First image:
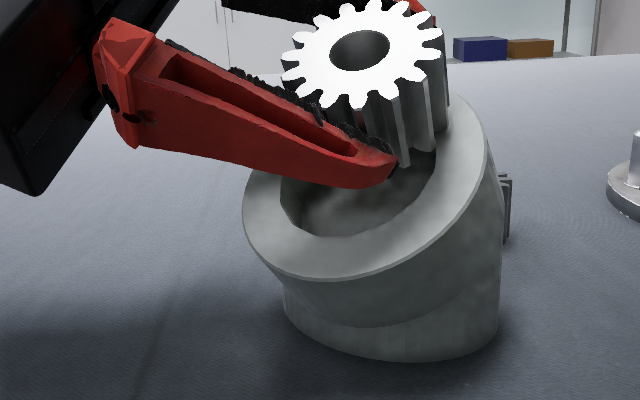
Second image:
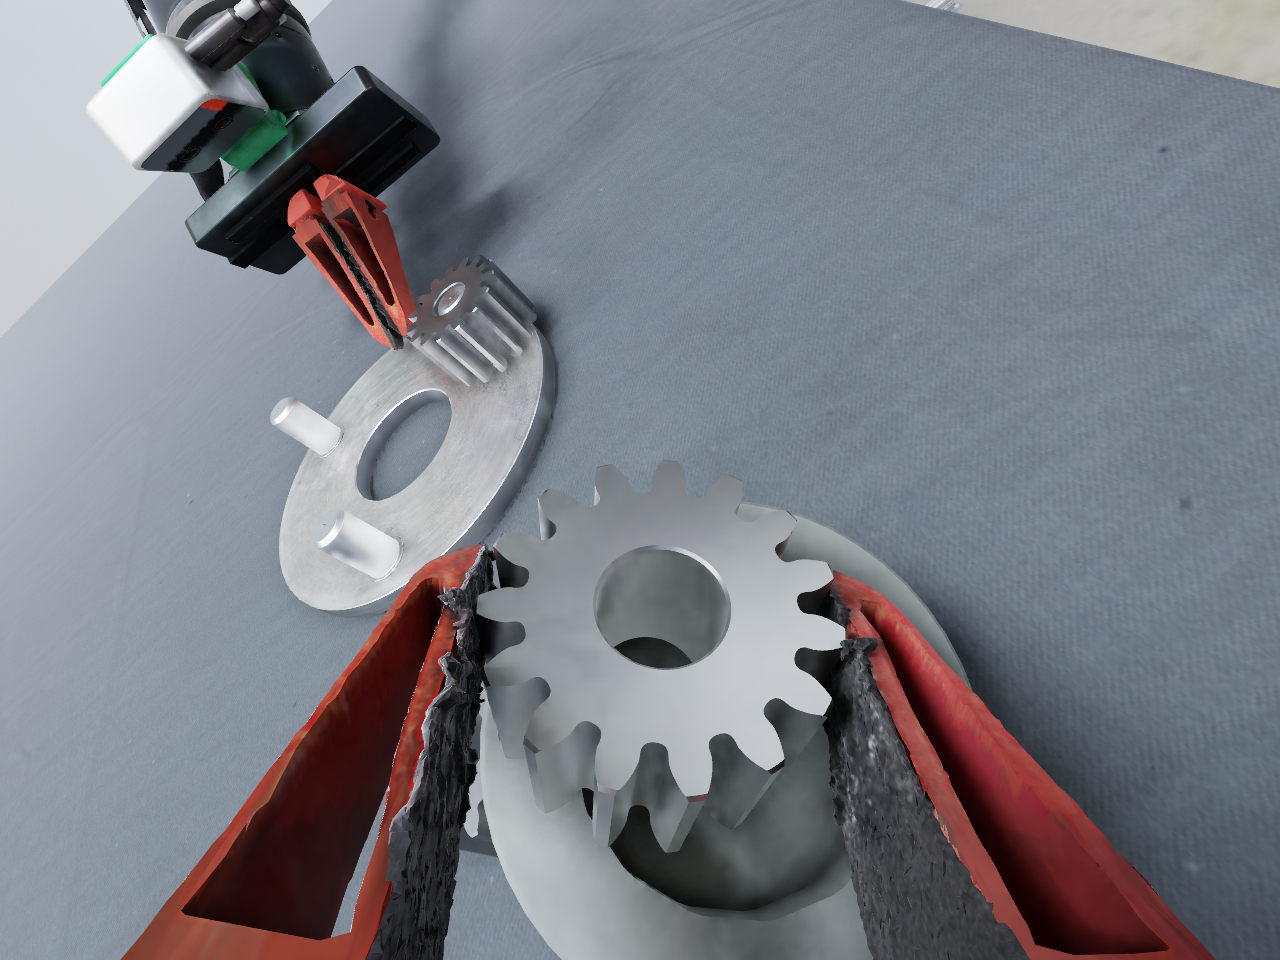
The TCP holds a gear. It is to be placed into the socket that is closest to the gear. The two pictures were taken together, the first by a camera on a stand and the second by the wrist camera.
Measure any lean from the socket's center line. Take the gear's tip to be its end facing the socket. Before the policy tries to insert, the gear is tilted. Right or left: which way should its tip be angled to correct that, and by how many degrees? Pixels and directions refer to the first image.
Right, 9 degrees
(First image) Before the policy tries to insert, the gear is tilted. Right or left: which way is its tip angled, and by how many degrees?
Left, 9 degrees
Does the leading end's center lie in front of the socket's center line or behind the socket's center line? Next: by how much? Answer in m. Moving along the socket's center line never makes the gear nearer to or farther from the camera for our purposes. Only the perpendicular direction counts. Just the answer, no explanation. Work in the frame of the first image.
0.0084 m behind
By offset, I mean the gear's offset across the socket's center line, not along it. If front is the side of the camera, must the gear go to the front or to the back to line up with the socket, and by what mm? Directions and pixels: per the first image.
To the front, 8.4 mm.
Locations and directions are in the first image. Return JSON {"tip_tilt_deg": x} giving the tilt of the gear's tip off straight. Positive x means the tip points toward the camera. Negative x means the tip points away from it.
{"tip_tilt_deg": -7}
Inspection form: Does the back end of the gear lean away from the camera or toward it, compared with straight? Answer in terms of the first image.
The back end leans 7° toward the camera.
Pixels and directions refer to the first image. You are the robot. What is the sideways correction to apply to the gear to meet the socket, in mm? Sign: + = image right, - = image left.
-11.5 mm
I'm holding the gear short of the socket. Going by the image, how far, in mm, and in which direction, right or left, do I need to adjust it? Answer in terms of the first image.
11.5 mm, left
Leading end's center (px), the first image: (374,119)
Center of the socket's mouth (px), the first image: (354,167)
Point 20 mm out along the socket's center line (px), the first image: (327,118)
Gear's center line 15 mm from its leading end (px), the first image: (366,80)
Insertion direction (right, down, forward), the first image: [0.40, 0.61, 0.69]
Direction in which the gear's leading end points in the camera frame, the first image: [0.23, 0.58, 0.78]
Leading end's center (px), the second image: (646,687)
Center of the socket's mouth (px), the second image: (736,730)
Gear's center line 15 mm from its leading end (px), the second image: (655,642)
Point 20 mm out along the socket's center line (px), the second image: (764,708)
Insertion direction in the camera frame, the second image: [-0.05, 0.44, 0.90]
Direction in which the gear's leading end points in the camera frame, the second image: [-0.06, 0.60, 0.80]
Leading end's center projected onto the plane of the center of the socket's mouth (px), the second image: (644,694)
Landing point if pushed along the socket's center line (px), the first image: (381,132)
